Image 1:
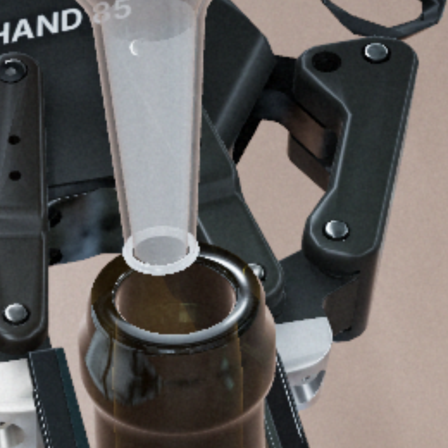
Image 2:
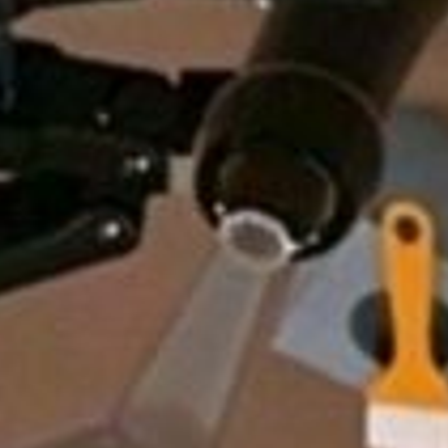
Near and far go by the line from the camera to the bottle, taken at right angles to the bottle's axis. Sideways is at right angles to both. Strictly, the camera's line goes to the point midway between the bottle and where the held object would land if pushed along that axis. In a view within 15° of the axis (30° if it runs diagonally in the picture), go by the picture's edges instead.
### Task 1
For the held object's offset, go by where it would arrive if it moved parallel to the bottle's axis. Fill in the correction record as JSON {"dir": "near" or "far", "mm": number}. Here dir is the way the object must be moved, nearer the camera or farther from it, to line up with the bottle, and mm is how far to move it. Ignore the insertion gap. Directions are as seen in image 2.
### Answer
{"dir": "near", "mm": 2.2}
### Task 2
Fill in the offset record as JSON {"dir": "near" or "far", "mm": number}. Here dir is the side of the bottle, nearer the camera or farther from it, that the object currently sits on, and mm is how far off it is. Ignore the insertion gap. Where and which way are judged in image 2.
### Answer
{"dir": "far", "mm": 2.2}
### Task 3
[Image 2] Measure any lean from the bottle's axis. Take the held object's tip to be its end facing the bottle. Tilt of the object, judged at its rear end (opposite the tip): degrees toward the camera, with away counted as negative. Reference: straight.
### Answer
-1.6°
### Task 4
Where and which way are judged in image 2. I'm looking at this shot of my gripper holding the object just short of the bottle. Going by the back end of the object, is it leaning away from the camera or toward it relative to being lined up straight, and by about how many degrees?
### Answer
Away from the camera, 1.6°
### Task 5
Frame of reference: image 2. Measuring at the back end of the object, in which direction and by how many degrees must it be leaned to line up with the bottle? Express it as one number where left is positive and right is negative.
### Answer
-3.5°
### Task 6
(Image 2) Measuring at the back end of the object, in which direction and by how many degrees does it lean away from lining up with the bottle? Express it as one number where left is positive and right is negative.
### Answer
+3.5°
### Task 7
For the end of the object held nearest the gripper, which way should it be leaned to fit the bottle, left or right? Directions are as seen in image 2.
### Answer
right
